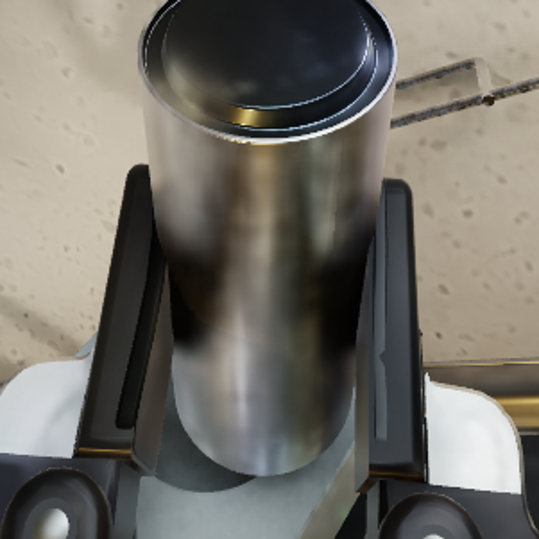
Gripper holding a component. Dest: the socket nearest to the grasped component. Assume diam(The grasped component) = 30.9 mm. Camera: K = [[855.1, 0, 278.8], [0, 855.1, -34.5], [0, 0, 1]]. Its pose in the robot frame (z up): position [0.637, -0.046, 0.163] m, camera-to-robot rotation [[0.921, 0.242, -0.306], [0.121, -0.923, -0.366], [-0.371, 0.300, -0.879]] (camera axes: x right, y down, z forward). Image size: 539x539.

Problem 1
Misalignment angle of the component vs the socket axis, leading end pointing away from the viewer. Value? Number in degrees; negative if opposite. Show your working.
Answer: Leading end at [263, 380]
50 mm back along its center line: [266, 197]
If it were straight, that would be at [265, 194]
The difference has a component of 3.6 px toward the viewer
At about 5.8 px/mm, that's 3.6 / 5.8 = 0.6 mm
Its rear end leans asin(0.6 / 50) = 1° that way, so its leading end points away from the viewer
=> 1

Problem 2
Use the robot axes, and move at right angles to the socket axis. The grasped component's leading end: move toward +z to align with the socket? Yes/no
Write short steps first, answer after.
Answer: Move to the right ≈ -9.4 mm, along [0.89, 0.12, -0.43]
Move away from the viewer ≈ 0.8 mm, along [-0.45, 0.24, -0.86]
z: -9.4 × -0.43 + 0.8 × -0.86 = 3.4 mm
=> Yes

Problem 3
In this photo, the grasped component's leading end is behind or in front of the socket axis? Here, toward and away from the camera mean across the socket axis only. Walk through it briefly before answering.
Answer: Leading end at [263, 380], socket at [210, 395]
Gap along the axis ≈ 5.4 mm
Pushed straight in, it lands at [263, 396]
Its miss has a component of 4.5 px toward the viewer
Scale that way ≈ 5.59 px/mm
Offset = 4.5 / 5.59 = 0.8 mm
=> In front

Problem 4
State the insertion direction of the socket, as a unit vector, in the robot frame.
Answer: [0.00, -0.96, -0.27]

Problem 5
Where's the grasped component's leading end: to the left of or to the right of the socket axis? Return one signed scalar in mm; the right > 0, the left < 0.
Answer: 9.4

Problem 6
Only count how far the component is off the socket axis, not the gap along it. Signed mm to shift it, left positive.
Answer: 9.4 mm

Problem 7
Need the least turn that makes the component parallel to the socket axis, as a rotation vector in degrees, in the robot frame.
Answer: [-1, 0, 0]

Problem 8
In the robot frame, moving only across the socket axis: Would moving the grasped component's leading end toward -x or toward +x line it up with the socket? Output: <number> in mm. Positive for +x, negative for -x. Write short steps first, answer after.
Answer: Move to the right ≈ -9.4 mm, along [0.89, 0.12, -0.43]
Move away from the viewer ≈ 0.8 mm, along [-0.45, 0.24, -0.86]
x: -9.4 × 0.89 + 0.8 × -0.45 = -8.7 mm
=> -8.7

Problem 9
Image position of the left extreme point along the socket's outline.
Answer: [120, 400]

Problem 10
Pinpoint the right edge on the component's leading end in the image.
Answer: [352, 375]

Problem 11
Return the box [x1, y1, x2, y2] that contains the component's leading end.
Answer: [174, 299, 352, 476]

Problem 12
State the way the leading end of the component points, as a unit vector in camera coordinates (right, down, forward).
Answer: [-0.02, 0.80, 0.60]

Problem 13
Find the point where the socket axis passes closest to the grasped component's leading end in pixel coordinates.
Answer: [209, 379]
